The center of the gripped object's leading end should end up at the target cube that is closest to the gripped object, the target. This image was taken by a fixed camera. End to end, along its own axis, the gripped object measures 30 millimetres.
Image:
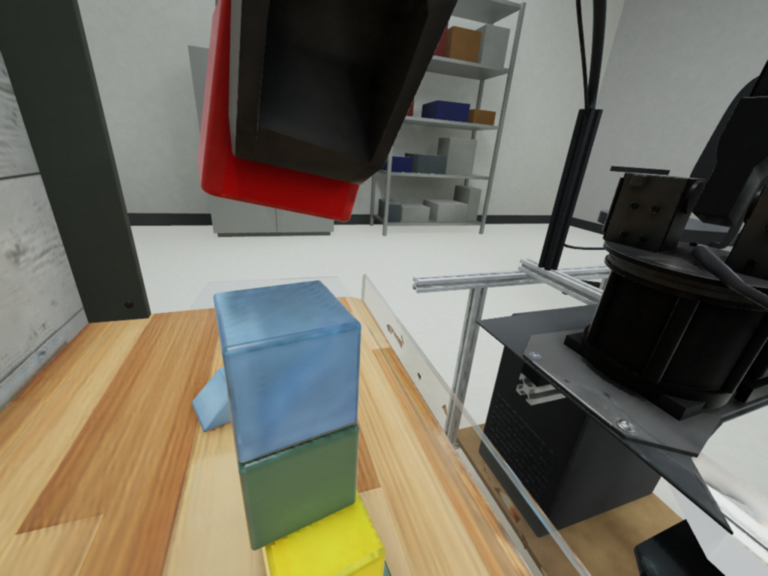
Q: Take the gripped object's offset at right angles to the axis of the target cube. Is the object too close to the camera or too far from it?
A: Too far

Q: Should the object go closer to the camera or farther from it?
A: Closer

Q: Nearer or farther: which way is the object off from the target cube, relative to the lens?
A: Farther

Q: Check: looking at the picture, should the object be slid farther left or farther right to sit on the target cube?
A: Farther right

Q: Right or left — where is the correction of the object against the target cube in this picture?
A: Right

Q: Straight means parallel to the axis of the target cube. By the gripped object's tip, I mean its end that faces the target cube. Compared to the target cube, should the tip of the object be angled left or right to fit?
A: Right.

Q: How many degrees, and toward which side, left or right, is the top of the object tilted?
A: 14 degrees, right
